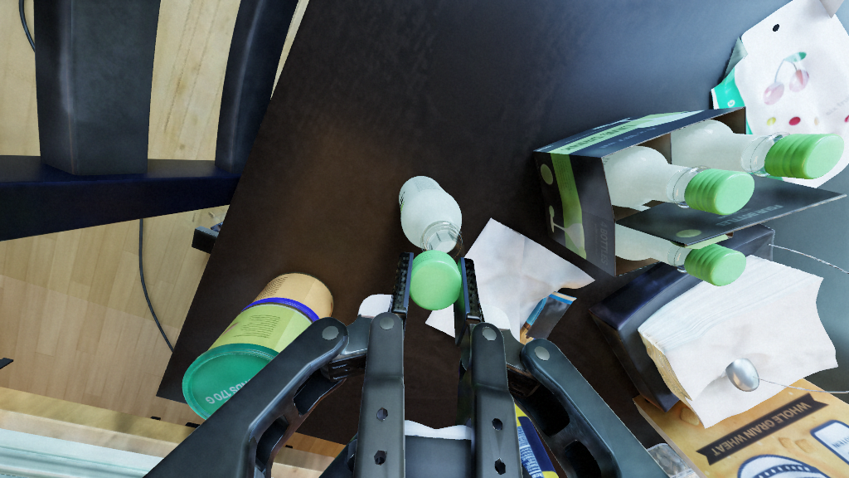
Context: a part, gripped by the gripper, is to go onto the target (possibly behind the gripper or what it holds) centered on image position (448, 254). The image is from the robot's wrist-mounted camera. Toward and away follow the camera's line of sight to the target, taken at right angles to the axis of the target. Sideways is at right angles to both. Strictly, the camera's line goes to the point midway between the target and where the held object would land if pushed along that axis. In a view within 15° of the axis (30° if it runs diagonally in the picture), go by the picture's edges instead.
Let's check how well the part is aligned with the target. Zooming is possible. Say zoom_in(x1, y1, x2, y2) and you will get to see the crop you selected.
zoom_in(350, 190, 480, 320)
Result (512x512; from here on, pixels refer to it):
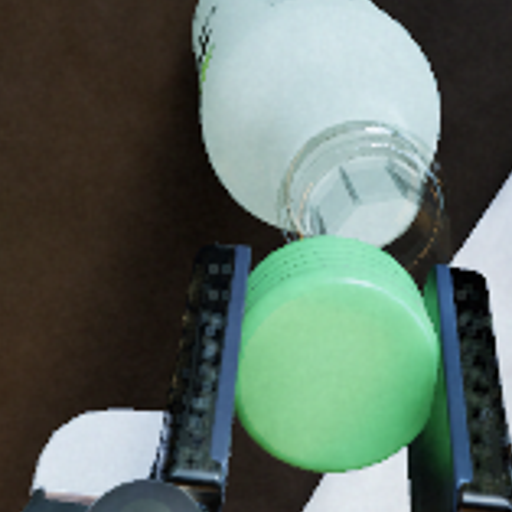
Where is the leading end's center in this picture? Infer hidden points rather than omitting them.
(327, 326)
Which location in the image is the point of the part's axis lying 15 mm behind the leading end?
(334, 369)
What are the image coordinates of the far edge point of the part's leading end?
(361, 410)
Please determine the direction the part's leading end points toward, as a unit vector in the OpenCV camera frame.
[-0.02, -0.21, 0.98]
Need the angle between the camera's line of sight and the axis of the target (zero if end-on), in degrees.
26°
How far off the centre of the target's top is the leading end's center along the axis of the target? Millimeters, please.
14.7 mm
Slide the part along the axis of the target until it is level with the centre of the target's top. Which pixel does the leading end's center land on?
(313, 279)
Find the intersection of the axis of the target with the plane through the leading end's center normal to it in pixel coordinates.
(408, 298)
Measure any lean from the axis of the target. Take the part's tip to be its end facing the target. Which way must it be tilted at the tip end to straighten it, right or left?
left
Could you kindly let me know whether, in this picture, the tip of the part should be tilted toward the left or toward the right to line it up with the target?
The tip should be tilted toward the left.
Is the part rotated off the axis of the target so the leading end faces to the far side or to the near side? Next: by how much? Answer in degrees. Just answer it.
far side, 9°
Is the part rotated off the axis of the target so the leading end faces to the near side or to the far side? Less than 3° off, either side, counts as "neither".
far side
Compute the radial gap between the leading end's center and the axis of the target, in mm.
11.3 mm
